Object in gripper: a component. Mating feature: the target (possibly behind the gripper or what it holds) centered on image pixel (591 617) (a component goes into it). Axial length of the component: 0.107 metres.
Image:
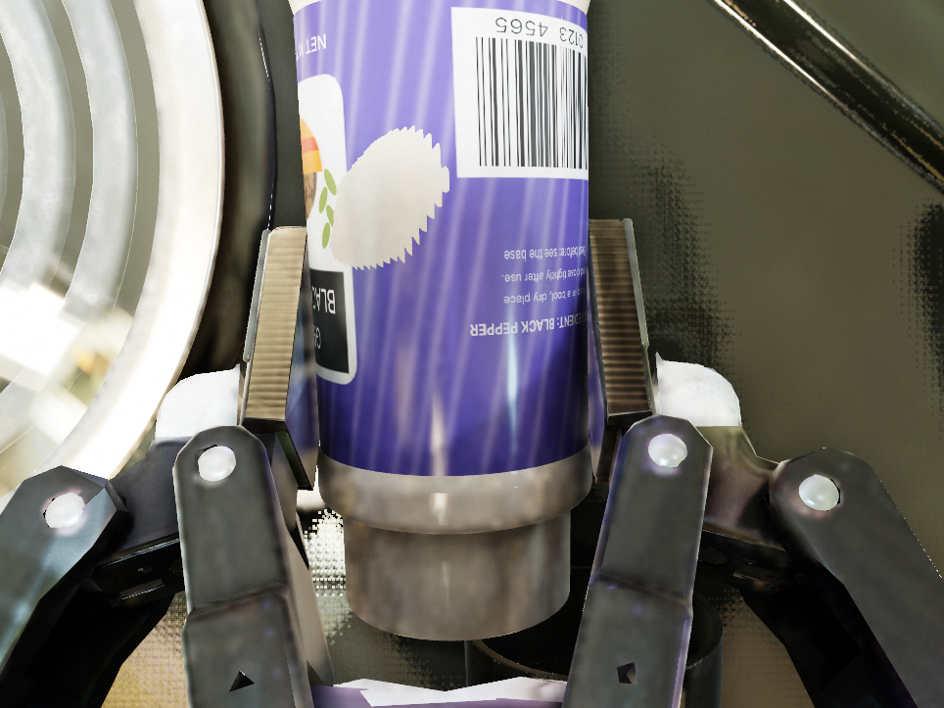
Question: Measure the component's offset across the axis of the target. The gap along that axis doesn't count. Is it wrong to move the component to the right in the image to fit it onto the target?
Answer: No
